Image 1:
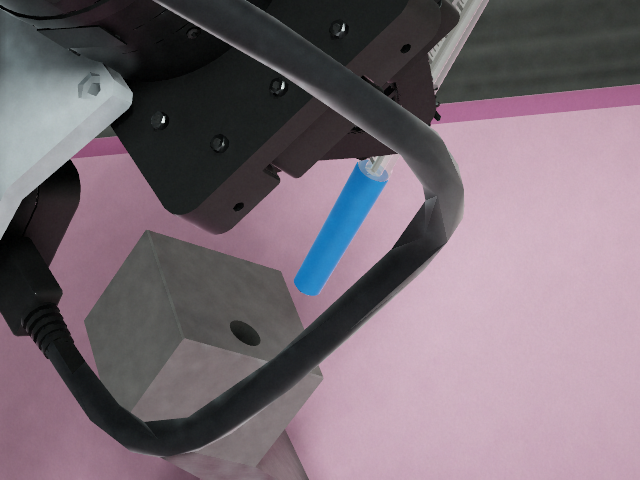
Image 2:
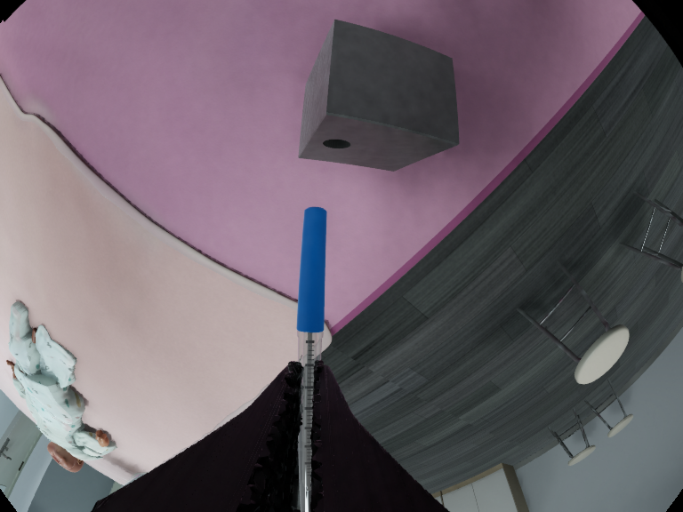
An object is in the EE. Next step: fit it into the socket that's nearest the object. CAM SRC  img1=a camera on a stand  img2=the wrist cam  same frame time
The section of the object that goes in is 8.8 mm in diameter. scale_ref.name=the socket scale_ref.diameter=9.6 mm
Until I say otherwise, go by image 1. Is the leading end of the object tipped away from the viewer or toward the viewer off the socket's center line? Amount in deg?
7° away
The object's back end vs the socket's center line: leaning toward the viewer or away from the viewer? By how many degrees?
7° toward
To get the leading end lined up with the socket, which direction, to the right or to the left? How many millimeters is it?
5.7 mm left
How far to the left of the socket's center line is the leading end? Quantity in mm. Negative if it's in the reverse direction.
-5.7
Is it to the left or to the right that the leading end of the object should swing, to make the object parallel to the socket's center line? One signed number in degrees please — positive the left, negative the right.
+6
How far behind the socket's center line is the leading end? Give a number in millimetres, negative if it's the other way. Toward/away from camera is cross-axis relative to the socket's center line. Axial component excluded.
-2.2
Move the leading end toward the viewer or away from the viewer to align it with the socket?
away
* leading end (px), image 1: (305, 287)
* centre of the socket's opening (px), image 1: (245, 333)
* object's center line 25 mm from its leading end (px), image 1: (346, 217)
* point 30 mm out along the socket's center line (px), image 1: (304, 253)
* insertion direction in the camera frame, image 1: [-0.53, 0.72, 0.44]
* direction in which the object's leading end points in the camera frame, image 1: [-0.42, 0.73, 0.54]
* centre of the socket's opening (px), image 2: (336, 144)
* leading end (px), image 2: (315, 209)
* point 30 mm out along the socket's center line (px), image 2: (331, 229)
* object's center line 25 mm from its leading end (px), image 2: (311, 282)
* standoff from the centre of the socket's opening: 23.2 mm
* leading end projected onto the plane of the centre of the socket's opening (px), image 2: (320, 144)
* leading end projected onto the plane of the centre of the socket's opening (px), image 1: (259, 349)
